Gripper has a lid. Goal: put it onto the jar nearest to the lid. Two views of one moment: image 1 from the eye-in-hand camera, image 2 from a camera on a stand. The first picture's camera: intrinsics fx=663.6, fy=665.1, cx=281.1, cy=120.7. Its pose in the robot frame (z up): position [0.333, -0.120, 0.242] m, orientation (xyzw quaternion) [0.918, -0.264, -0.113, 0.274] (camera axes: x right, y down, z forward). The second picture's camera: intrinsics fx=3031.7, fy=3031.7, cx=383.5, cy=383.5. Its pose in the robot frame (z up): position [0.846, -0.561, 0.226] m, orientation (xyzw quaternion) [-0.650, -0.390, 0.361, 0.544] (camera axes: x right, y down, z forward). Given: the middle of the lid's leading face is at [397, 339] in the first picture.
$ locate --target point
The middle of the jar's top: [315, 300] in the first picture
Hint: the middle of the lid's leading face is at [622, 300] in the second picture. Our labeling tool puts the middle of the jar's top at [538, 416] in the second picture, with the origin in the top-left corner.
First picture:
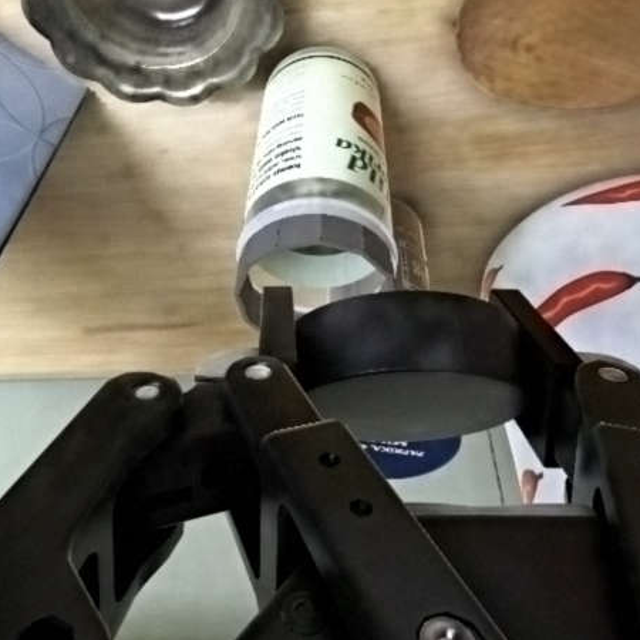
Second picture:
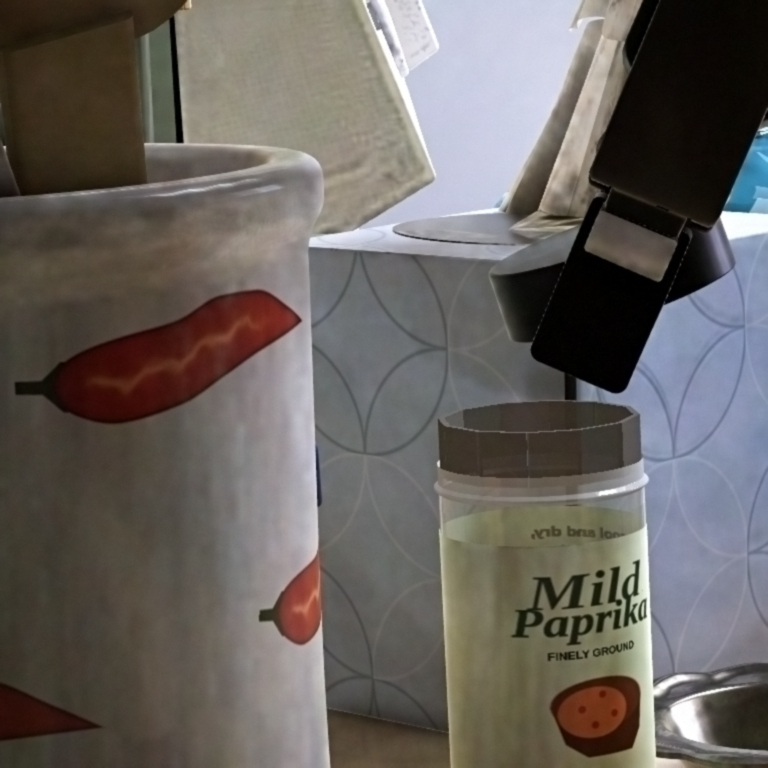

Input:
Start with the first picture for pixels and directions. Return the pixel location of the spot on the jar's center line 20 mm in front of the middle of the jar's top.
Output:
[313, 362]
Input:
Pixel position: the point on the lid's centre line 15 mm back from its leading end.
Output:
[405, 409]
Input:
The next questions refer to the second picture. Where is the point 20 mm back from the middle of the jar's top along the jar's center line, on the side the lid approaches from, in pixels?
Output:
[535, 327]
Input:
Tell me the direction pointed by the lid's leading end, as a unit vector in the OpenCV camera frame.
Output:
[0.33, 0.93, 0.16]
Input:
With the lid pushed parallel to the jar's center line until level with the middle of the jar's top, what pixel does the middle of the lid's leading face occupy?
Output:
[626, 427]
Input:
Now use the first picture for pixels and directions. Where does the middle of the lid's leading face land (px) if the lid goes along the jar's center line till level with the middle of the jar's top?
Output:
[388, 249]
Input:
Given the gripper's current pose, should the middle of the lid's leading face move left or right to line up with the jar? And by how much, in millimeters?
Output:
Left, 20 mm
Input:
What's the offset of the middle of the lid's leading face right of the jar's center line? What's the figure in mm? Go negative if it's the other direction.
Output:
20
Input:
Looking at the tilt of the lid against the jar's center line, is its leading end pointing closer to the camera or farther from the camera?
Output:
Closer
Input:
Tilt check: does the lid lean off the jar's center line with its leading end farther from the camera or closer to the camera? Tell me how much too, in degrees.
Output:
Closer, 17 degrees
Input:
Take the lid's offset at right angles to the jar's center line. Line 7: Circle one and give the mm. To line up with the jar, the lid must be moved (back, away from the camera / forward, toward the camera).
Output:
Back, away from the camera, 19 mm
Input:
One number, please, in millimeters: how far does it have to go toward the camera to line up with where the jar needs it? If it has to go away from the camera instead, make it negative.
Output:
-19 mm
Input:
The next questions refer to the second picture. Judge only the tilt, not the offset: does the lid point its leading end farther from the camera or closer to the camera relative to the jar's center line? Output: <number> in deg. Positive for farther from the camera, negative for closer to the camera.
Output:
2
